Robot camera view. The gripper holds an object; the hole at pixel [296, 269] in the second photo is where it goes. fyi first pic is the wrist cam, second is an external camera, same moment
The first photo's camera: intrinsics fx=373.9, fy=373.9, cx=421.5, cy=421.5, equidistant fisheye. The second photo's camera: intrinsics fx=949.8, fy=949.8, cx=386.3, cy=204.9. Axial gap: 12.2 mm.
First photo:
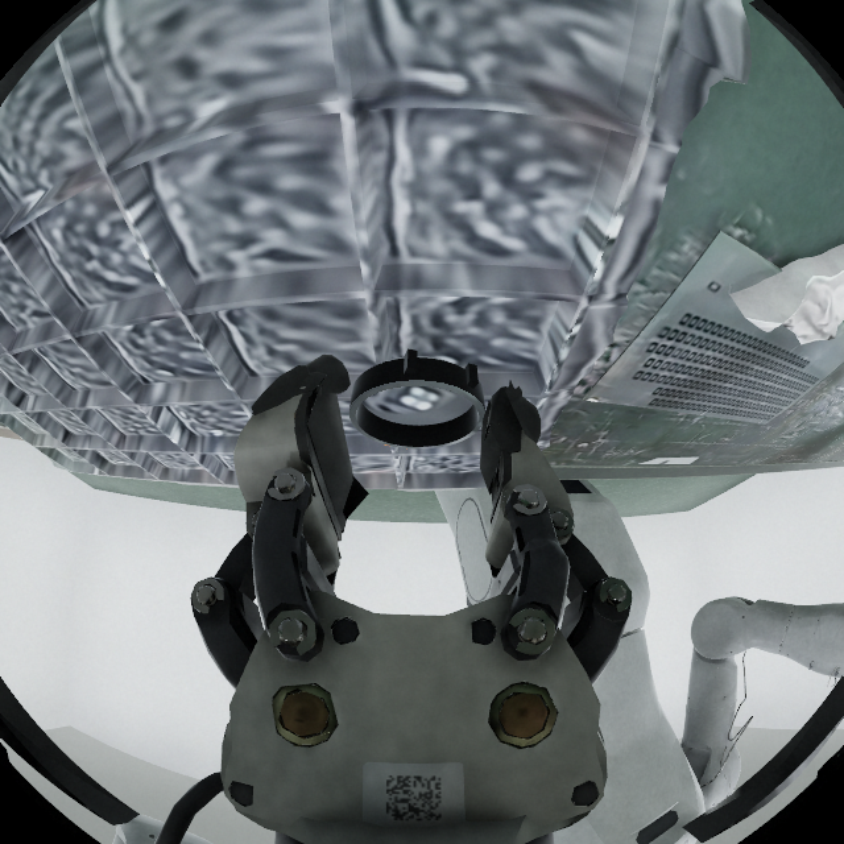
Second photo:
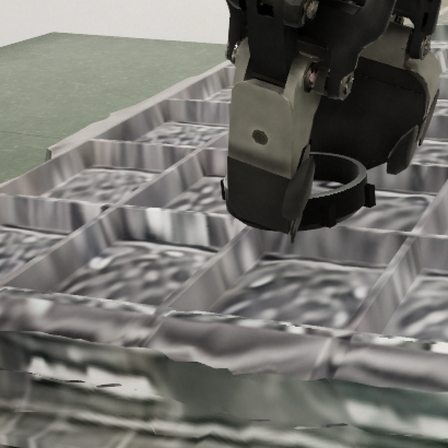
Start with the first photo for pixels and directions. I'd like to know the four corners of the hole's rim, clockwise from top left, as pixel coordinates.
(374, 297), (580, 302), (540, 395), (388, 395)
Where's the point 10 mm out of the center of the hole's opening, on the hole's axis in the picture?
(475, 375)
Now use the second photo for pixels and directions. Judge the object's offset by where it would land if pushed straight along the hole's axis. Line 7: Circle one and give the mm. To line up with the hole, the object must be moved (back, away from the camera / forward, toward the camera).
Forward, toward the camera, 21.4 mm
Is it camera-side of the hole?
No.
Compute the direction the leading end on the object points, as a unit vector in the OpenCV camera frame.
[0.04, 0.93, 0.36]
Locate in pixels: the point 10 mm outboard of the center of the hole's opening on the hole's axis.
(294, 240)
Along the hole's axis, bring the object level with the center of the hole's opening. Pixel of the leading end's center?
(300, 241)
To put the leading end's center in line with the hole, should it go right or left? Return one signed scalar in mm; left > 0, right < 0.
1.9
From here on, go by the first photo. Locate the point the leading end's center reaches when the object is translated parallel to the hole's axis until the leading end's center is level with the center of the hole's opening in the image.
(417, 365)
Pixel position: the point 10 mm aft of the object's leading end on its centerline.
(417, 415)
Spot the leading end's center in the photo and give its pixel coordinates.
(417, 391)
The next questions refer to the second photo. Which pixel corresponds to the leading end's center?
(298, 207)
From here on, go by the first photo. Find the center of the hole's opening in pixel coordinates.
(473, 353)
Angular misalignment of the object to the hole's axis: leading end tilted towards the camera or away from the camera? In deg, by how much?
Towards, 1 degree
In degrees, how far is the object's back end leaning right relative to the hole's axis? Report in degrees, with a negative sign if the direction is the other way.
-1
